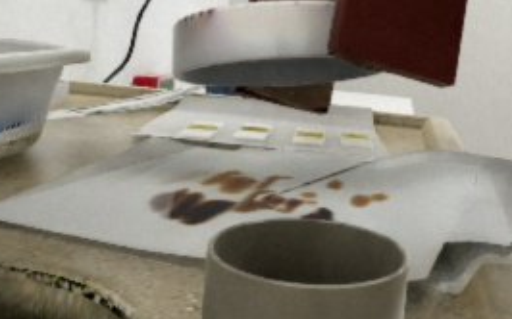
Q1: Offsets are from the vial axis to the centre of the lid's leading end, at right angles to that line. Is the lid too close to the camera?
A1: No.
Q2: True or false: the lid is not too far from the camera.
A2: False
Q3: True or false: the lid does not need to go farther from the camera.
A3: True
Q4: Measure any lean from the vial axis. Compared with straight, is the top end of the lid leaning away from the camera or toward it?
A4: Away
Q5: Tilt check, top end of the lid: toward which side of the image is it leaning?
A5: Left
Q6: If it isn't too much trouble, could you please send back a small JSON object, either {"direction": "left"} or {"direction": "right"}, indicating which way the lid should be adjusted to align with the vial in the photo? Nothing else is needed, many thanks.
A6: {"direction": "right"}
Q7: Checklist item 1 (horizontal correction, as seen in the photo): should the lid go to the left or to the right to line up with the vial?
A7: Right
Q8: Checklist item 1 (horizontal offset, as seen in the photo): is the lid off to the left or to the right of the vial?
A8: Left
